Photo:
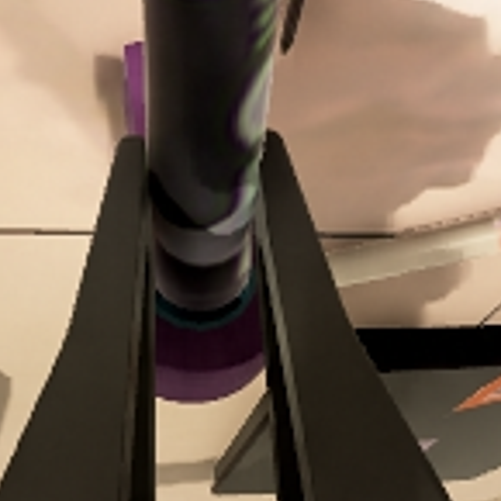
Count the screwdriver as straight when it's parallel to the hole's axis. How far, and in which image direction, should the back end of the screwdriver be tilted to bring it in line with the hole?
4° to the right
